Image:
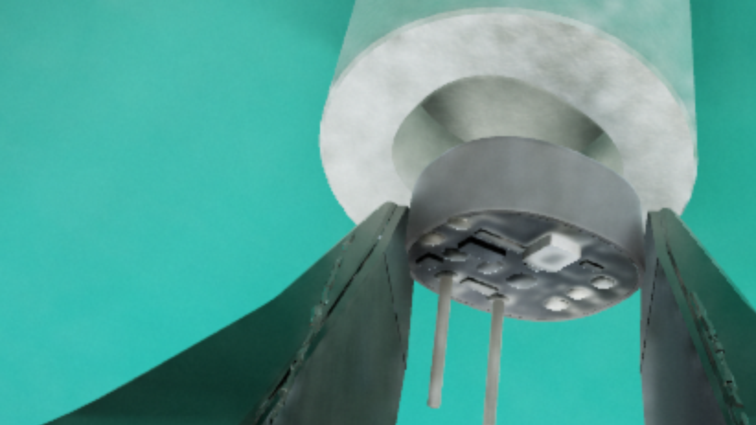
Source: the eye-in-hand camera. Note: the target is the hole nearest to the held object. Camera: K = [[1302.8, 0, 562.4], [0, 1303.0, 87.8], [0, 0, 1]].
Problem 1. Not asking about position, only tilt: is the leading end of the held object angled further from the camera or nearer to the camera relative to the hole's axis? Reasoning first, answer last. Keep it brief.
Leading end at (528, 192)
20 mm back along its center line: (518, 348)
If it were straight, that would be at (515, 321)
The difference has a component of 33.0 px further from the camera
At about 6.05 px/mm, that's 33.0 / 6.05 = 5.5 mm
Its tail end leans asin(5.5 / 20) = 16° that way, so its leading end points nearer to the camera
So: Nearer
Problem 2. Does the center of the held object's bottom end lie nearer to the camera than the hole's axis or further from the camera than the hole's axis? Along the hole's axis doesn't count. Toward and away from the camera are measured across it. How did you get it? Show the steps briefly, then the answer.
Leading end at (528, 192), hole at (507, 164)
Gap along the axis ≈ 7.4 mm
Pushed straight in, it lands at (532, 150)
Its miss has a component of 16.4 px nearer to the camera
Scale that way ≈ 5.99 px/mm
Offset = 16.4 / 5.99 = 2.7 mm
So: Nearer
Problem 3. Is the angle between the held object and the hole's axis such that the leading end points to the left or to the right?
Left
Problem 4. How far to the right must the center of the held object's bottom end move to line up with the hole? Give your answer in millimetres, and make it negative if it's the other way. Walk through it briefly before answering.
Leading end at (528, 192), hole at (507, 164)
Gap along the axis ≈ 7.4 mm
Pushed straight in, it lands at (532, 150)
Its miss has a component of 23.0 px to the right
Scale that way ≈ 8.07 px/mm
Offset = 23.0 / 8.07 = 2.9 mm
So: -2.9
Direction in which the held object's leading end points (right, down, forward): [0.04, -0.82, 0.57]
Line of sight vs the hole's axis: 43°
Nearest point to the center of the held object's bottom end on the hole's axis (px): (502, 206)
